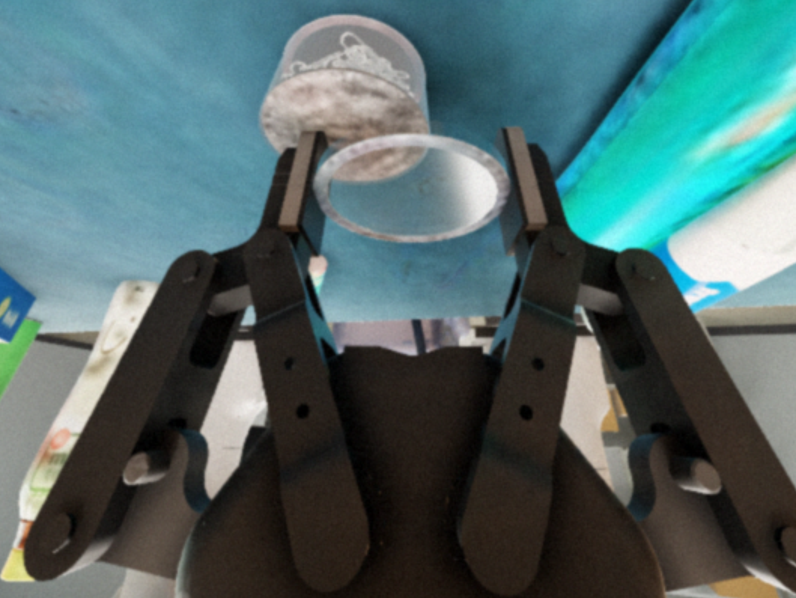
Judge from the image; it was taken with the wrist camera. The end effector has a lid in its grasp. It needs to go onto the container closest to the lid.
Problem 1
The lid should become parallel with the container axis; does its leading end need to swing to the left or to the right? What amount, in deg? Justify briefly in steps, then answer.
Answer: Leading end at [411, 184]
10 mm back along its center line: [411, 211]
If it were straight, that would be at [410, 212]
The difference has a component of 0.2 px to the right
At about 3.23 px/mm, that's 0.2 / 3.23 = 0.1 mm
Its tail end leans asin(0.1 / 10) = 1° that way, so its leading end points to the left
So: 1° right
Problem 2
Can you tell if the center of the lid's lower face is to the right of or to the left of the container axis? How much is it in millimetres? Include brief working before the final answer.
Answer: Leading end at [411, 184], container at [346, 135]
Gap along the axis ≈ 18.3 mm
Pushed straight on, it lands at [411, 141]
Its miss has a component of 65.4 px to the right
Scale that way ≈ 2.86 px/mm
Offset = 65.4 / 2.86 = 22.9 mm
So: 22.9 mm right
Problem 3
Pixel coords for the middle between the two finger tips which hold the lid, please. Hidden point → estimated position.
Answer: [410, 149]
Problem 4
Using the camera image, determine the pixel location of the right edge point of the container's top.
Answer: [429, 143]
